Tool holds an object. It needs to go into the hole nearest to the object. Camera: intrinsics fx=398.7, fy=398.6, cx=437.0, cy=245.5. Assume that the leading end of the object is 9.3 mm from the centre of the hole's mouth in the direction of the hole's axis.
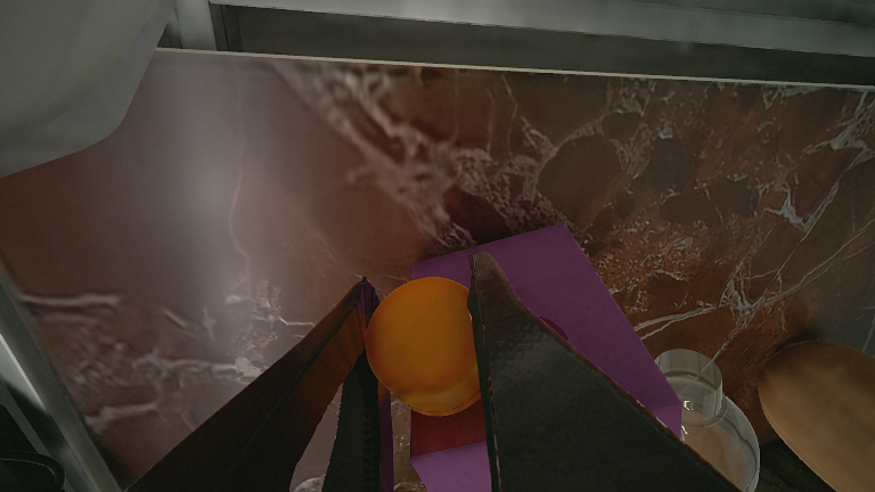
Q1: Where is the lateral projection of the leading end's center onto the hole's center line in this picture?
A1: (506, 330)
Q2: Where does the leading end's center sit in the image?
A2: (441, 355)
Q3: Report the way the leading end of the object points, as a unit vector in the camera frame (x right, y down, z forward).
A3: [0.26, 0.58, 0.77]
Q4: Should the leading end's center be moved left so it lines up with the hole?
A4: No
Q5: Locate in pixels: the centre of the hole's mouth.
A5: (513, 353)
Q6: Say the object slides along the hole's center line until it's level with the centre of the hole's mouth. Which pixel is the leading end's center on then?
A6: (450, 378)
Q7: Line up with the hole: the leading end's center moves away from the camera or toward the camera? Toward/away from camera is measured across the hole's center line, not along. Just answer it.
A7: Away
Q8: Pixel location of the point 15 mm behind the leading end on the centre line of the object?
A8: (425, 332)
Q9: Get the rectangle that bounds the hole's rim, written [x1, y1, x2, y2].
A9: [458, 313, 571, 404]
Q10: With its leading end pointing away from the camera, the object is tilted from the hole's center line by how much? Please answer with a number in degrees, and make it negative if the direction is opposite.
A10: 19.4
